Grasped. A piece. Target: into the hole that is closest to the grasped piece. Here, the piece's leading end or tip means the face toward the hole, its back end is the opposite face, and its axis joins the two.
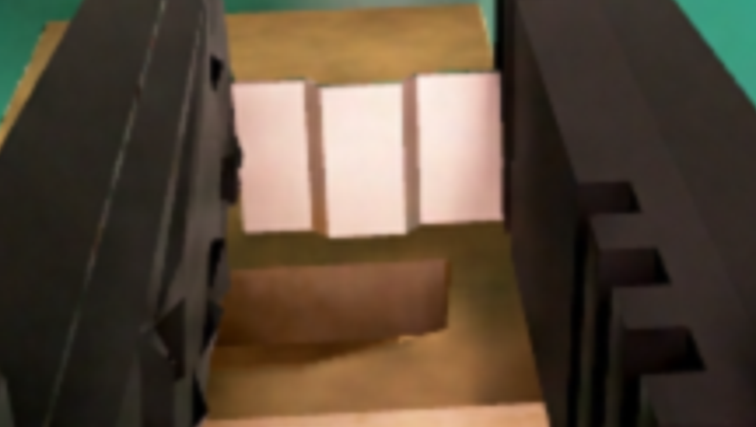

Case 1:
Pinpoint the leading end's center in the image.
[378, 220]

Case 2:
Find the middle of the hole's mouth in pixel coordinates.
[267, 315]

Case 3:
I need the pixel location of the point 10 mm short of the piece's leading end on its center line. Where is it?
[373, 75]

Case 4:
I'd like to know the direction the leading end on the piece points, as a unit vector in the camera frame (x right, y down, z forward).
[0.03, 0.92, 0.38]

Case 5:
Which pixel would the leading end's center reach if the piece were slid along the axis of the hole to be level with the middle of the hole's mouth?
[380, 276]

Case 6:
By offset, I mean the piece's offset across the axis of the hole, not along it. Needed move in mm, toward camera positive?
2.8 mm

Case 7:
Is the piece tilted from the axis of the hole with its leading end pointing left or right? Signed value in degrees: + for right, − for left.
0

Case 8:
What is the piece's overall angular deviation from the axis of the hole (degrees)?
2°
